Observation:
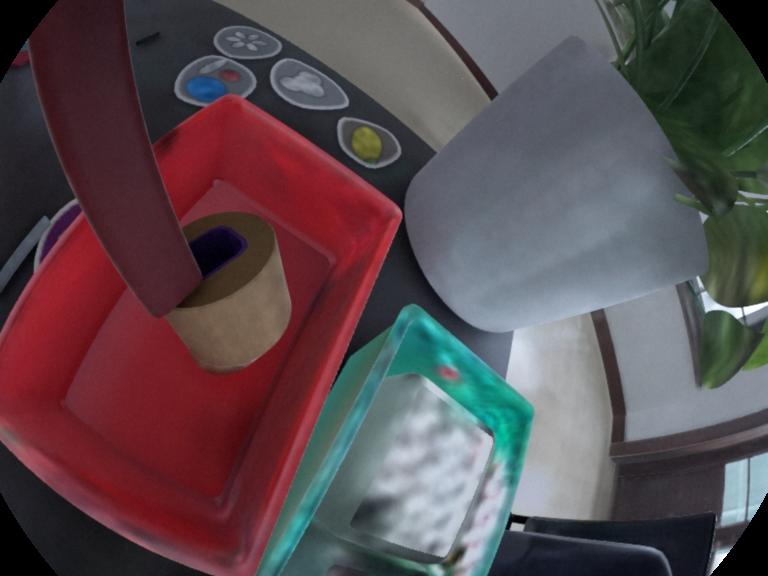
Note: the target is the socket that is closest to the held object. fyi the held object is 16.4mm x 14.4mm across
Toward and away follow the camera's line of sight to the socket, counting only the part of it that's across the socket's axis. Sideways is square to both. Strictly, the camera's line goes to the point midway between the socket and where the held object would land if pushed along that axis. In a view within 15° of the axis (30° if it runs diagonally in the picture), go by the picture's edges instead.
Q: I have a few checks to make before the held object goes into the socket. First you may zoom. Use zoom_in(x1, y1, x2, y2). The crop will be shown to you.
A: zoom_in(0, 70, 350, 420)
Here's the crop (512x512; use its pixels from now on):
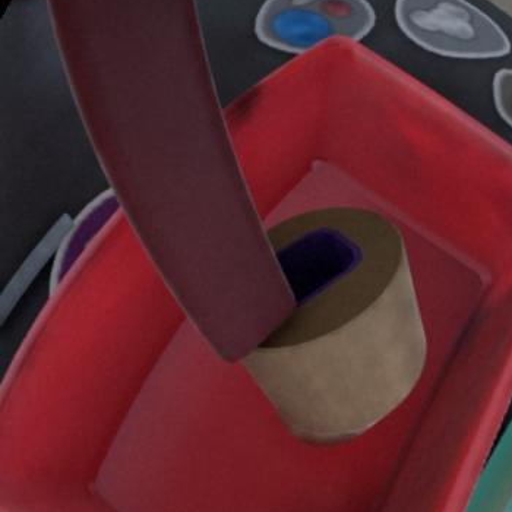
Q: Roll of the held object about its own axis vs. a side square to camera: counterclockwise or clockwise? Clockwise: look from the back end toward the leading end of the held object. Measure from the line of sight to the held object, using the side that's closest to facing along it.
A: counterclockwise
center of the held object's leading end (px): (247, 316)
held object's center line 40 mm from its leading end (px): (141, 88)
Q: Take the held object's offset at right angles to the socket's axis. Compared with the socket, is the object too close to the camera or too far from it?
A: Too close
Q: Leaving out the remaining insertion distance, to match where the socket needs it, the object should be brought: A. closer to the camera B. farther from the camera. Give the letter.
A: B
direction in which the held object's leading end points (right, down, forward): [-0.08, 0.65, 0.75]
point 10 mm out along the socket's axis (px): (286, 220)
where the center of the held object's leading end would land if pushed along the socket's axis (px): (248, 319)
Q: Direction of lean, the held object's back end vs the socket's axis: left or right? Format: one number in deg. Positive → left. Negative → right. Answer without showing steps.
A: 1
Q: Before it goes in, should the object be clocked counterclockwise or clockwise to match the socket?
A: clockwise
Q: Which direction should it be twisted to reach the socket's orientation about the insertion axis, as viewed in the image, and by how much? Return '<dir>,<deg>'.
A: clockwise,8
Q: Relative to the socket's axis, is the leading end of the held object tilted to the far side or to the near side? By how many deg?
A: far side, 1°
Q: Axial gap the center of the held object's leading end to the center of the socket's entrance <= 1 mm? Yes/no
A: yes
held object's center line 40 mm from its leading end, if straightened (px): (146, 84)
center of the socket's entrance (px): (303, 266)
